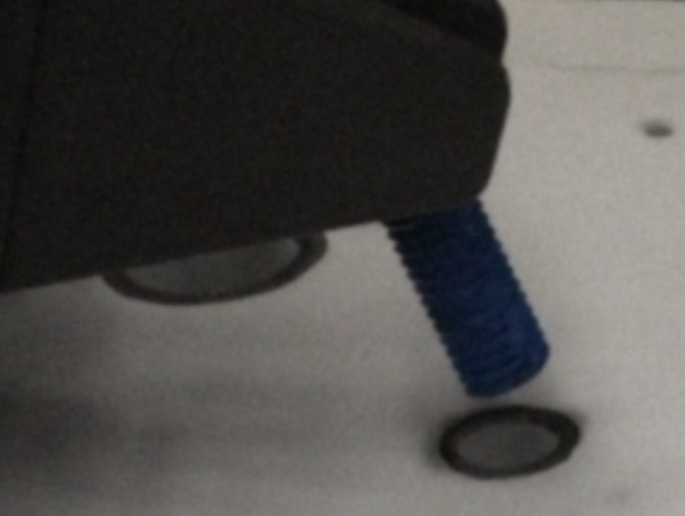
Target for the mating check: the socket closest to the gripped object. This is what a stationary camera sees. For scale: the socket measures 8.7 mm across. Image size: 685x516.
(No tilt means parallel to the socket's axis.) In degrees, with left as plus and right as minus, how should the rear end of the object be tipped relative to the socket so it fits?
-19°
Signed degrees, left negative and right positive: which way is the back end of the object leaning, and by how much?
-19°
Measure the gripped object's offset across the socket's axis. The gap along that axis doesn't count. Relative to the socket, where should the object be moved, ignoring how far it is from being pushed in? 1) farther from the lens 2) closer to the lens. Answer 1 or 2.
2
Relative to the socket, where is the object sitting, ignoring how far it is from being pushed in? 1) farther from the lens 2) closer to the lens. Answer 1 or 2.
1
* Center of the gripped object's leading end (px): (508, 371)
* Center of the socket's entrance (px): (507, 440)
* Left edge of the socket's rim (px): (455, 445)
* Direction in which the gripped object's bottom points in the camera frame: [0.33, 0.80, 0.50]
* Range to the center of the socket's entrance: 18.1 cm
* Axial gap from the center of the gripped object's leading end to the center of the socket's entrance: 4.4 mm
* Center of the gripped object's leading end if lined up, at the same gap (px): (503, 395)
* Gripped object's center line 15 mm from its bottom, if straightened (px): (493, 210)
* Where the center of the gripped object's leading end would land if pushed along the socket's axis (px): (513, 416)
